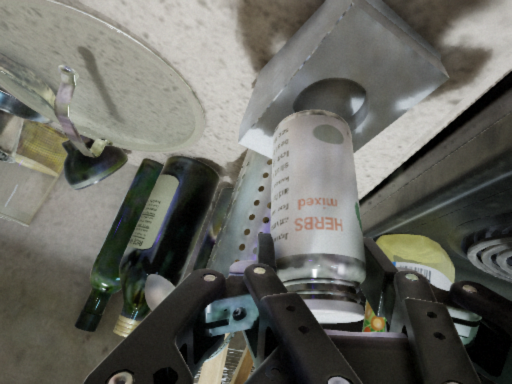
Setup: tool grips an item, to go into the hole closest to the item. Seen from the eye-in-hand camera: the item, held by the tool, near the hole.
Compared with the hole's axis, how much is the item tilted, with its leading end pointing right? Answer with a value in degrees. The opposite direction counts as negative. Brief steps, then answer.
Leading end at [311, 132]
50 mm back along its center line: [314, 207]
If it were straight, that would be at [316, 200]
The difference has a component of 3.9 px left
At about 1.94 px/mm, that's 3.9 / 1.94 = 2.0 mm
Its tail end leans asin(2.0 / 50) = 2° that way, so its leading end points right
=> 2
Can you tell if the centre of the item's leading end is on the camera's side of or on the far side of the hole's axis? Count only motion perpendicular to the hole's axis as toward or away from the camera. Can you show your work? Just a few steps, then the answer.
Leading end at [311, 132], hole at [330, 111]
Gap along the axis ≈ 13.8 mm
Pushed straight in, it lands at [309, 117]
Its miss has a component of 3.1 px away from the camera
Scale that way ≈ 1.25 px/mm
Offset = 3.1 / 1.25 = 2.5 mm
=> Far side
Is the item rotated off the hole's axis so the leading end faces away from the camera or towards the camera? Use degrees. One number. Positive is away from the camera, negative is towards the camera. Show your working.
If it were straight, the item would be seen about 43° from end-on
It's seen about 52° from end-on
Its tail end leans 52 - 43 = 9° away from the camera, so its leading end points towards the camera
=> -9
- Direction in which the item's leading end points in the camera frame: [0.05, -0.88, 0.47]
